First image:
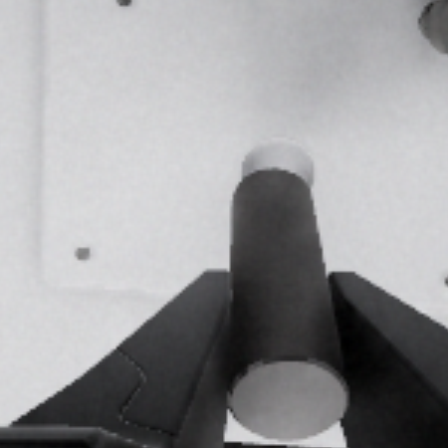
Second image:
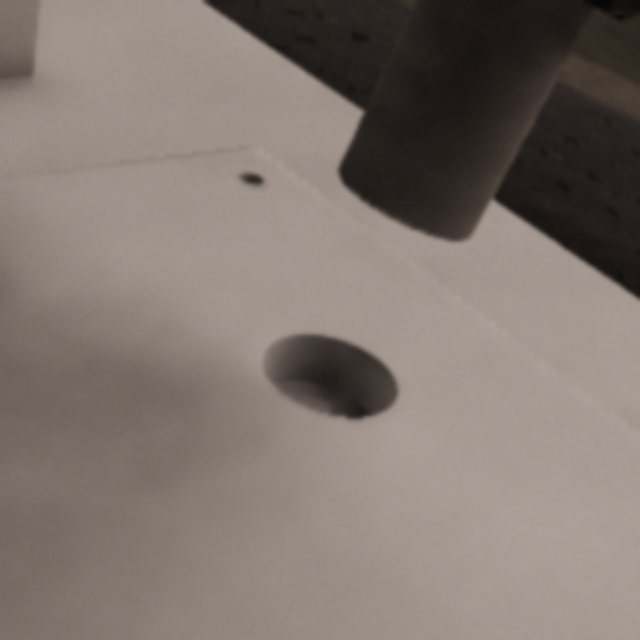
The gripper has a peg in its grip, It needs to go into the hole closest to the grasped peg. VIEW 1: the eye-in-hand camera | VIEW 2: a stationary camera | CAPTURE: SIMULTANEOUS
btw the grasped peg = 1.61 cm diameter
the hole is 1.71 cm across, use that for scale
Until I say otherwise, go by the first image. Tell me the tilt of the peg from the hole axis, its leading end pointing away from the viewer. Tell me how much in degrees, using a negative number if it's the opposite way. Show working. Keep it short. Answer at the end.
Leading end at [271, 202]
30 mm back along its center line: [280, 304]
If it were straight, that would be at [285, 265]
The difference has a component of 39.5 px away from the viewer
At about 5.89 px/mm, that's 39.5 / 5.89 = 6.7 mm
Its back end leans asin(6.7 / 30) = 13° that way, so its leading end points toward the viewer
Answer: -13

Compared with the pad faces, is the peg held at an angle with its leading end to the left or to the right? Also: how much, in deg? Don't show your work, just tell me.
right, 1°

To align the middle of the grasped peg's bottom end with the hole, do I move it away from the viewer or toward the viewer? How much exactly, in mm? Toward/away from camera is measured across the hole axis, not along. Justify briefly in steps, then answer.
The first image: leading end at [271, 202], hole at [278, 174]
The second image: leading end at [403, 206], hole at [330, 373]
Let g be the gap along the axis, d the offset away from the first image's camera, and s the offset to the right in the first image
s ≈ -2.7 mm
In the first image it looks 5.0 mm out along the axis: 0.29 g + 0.96 d + 0.03 s = 5.0
In the second image it looks 19.3 mm out along the axis: 0.85 g + 0.5 d + 0.18 s = 19.3
Solving: g = 24.5 mm, d = -2.1 mm
Answer: away, 2.1 mm

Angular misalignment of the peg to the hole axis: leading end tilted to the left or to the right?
right
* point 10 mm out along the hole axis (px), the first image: [281, 187]
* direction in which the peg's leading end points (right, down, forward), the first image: [0.02, -0.48, 0.88]
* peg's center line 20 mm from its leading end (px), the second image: [496, 21]
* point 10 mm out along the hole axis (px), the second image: [353, 304]
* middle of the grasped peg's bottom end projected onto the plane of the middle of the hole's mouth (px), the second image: [341, 390]
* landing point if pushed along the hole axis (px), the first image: [264, 168]
